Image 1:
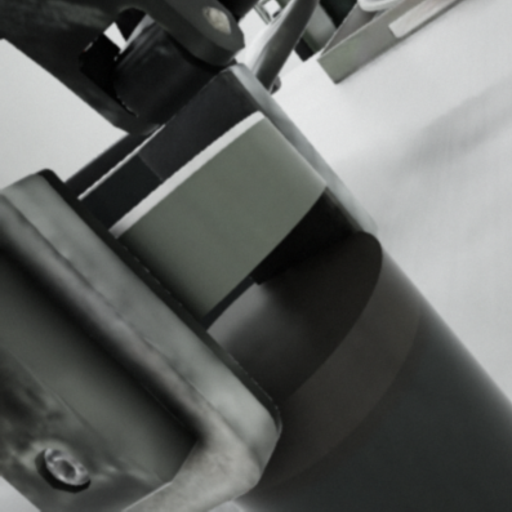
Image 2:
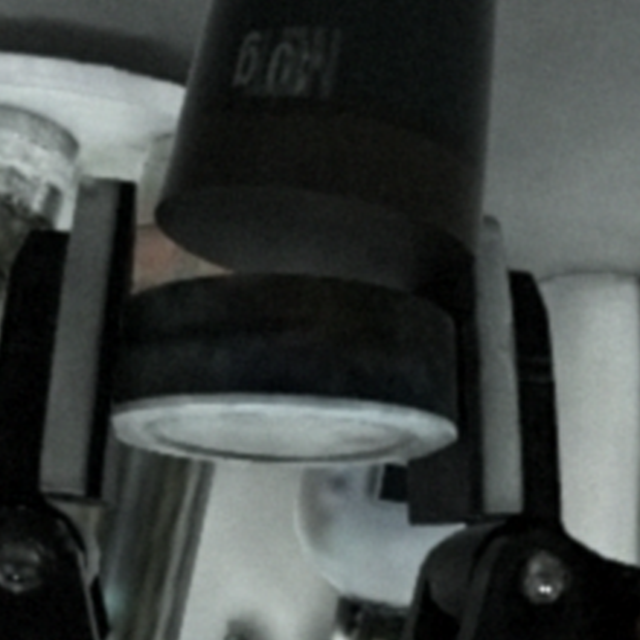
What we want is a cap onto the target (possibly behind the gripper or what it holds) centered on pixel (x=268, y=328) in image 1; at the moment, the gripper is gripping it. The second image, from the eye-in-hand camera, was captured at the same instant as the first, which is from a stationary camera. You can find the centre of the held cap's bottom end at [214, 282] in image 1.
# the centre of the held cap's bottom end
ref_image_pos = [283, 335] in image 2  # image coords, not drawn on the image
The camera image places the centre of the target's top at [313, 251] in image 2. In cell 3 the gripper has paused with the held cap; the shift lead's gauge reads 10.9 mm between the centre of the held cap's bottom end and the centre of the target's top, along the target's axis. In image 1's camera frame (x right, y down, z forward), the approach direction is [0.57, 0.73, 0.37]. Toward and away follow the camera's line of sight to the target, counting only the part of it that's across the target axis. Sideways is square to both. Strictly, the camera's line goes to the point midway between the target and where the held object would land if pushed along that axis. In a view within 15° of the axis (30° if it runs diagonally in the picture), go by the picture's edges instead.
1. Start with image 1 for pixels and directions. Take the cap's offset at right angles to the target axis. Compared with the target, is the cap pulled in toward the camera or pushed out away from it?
Pulled in

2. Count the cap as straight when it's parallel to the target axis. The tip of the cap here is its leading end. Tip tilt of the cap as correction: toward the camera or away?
As correction, the tip should be tilted 10° away from the camera.

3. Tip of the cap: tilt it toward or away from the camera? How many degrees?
Away, 10°
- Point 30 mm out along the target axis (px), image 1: [114, 171]
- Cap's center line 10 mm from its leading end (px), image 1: [160, 228]
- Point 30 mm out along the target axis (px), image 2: [266, 496]
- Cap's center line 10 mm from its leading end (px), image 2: [279, 417]
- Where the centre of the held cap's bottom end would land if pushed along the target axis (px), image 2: [299, 249]
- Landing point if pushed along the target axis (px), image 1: [267, 335]

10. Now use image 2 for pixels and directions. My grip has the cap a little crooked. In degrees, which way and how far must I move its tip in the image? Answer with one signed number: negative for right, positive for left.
-8°

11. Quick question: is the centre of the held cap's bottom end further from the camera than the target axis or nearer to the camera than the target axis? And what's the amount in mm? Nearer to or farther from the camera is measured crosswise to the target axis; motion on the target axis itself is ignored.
0 mm
